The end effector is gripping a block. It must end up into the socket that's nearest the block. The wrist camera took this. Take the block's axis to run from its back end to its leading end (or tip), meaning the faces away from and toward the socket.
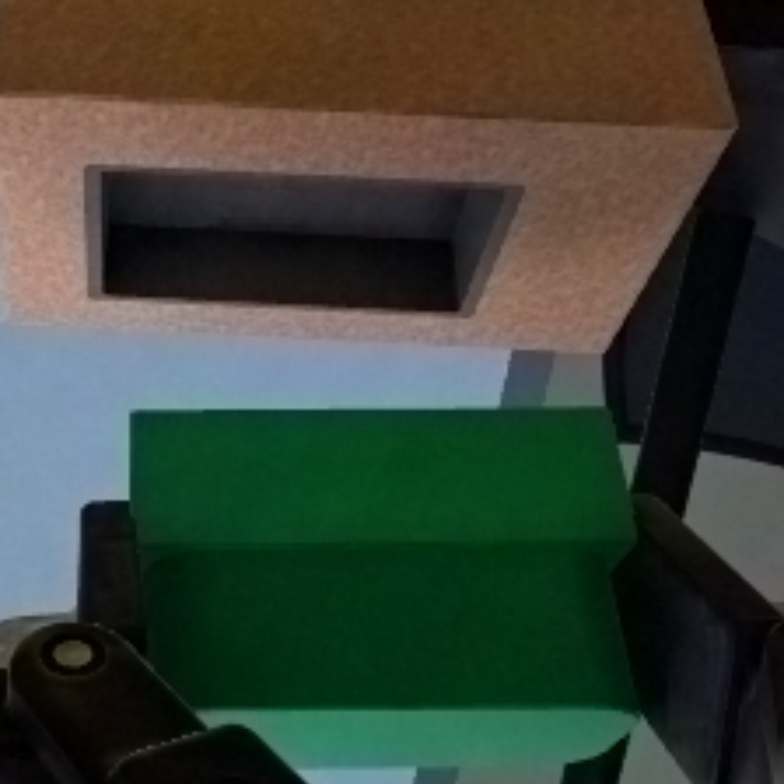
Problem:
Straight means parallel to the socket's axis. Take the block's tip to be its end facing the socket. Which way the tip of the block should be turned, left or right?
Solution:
It should be turned to the right.
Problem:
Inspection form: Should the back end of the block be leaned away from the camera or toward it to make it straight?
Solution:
The back end should be leaned 3° toward the camera.
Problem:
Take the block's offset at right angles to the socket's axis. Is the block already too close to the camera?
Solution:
Yes
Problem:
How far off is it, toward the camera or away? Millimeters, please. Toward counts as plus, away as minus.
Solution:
+10.7 mm
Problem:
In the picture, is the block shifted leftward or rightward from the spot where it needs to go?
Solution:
It's shifted rightward.
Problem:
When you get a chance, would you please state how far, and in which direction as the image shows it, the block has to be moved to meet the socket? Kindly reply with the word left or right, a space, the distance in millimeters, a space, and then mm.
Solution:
left 8.3 mm
